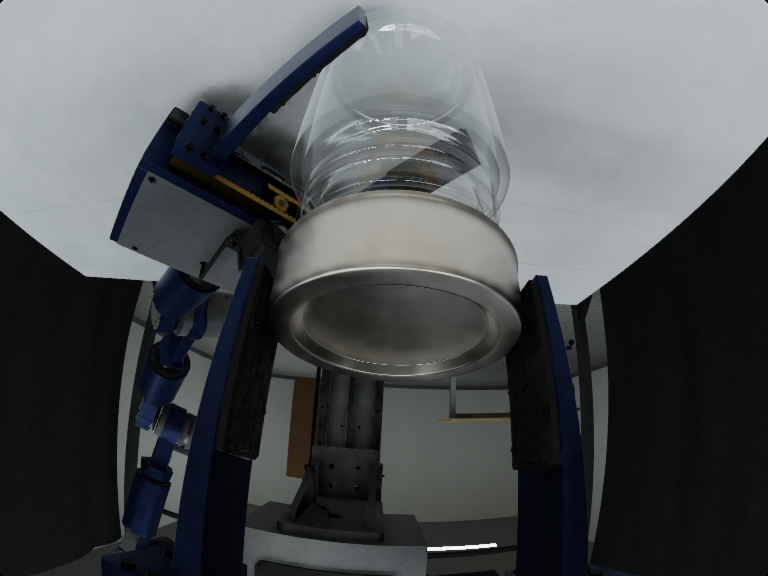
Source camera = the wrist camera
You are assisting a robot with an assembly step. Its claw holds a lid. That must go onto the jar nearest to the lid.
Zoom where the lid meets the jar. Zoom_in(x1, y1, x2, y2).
zoom_in(240, 60, 640, 460)
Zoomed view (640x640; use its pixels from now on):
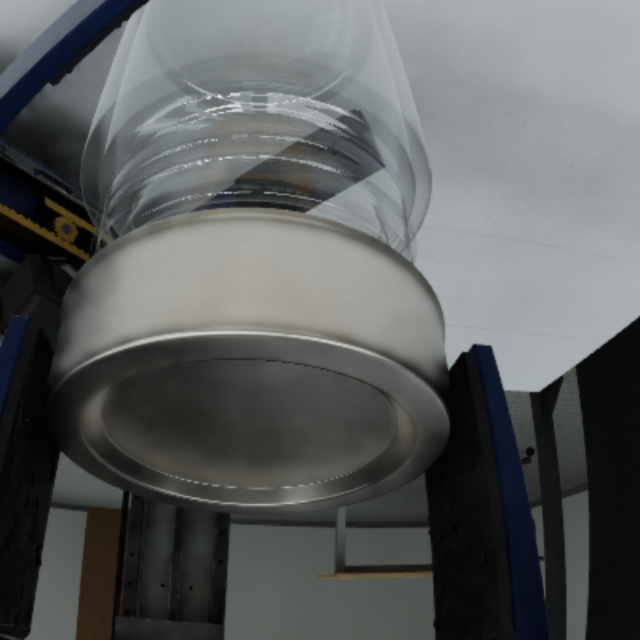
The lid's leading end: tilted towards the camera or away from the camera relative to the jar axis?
away
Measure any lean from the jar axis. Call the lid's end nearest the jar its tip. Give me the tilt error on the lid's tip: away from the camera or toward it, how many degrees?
Away from the camera, 10°
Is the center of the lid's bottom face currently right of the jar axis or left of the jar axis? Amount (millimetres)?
right, 0.3 mm
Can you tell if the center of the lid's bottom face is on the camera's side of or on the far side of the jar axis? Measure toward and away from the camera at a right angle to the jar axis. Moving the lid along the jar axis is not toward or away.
far side
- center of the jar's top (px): (252, 298)
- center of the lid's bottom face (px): (251, 355)
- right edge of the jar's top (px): (408, 307)
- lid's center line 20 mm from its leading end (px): (247, 451)
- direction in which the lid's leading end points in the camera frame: [0.05, -0.83, 0.55]
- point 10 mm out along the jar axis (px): (250, 346)
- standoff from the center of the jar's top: 9.1 mm
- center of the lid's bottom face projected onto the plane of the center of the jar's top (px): (252, 314)
